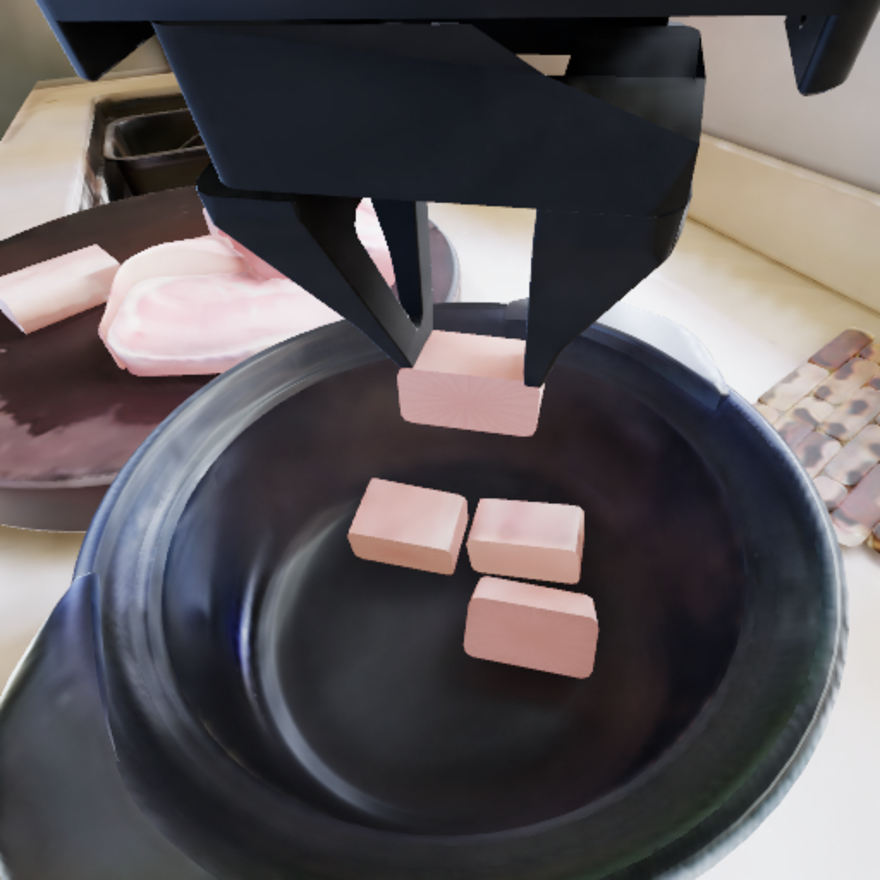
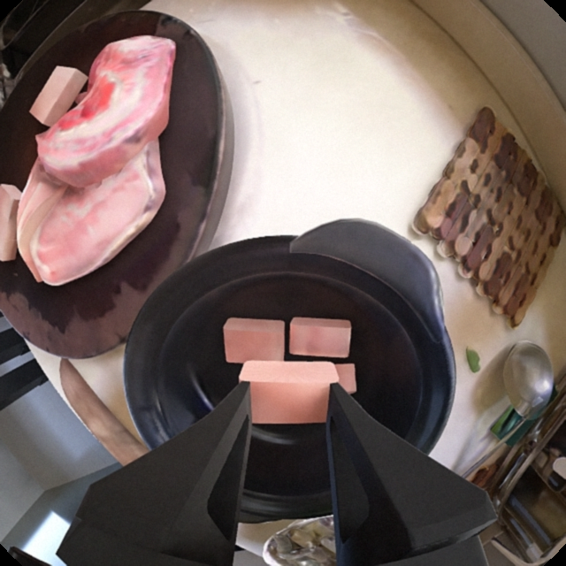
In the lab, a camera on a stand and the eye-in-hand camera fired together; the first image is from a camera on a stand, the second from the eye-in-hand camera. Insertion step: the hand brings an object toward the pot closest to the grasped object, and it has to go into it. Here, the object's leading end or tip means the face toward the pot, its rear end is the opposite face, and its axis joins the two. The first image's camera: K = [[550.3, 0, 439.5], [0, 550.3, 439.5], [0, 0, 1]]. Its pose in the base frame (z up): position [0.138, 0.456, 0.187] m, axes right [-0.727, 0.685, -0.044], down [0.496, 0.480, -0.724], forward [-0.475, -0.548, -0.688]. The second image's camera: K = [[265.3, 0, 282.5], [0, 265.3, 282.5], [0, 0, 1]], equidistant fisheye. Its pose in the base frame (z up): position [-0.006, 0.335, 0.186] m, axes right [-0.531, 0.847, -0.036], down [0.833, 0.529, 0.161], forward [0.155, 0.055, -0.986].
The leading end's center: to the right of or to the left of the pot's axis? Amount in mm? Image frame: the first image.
Right, 9.6 mm
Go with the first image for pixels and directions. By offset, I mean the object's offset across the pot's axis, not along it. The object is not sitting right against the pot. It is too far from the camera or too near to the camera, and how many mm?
Too far from the camera, by 26.0 mm.
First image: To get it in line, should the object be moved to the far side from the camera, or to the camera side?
To the camera side, 26.0 mm.
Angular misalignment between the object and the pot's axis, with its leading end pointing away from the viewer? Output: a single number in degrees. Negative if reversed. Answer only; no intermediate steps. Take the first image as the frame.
-1
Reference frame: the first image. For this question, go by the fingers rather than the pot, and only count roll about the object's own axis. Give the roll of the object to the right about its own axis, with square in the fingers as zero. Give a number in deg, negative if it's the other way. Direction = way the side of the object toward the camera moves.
+1
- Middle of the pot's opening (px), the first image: (441, 474)
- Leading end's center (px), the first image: (473, 408)
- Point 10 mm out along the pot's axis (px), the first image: (439, 447)
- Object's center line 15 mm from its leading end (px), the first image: (474, 366)
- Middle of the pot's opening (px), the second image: (283, 425)
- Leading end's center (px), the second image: (289, 381)
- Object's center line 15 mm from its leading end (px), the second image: (288, 398)
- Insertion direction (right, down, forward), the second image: [0.04, -0.16, 0.99]
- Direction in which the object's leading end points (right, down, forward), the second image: [0.03, -0.14, 0.99]
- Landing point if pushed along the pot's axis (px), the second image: (289, 380)
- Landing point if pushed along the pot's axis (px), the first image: (473, 410)
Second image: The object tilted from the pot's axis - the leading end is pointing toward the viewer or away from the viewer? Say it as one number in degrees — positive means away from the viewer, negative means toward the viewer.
+1
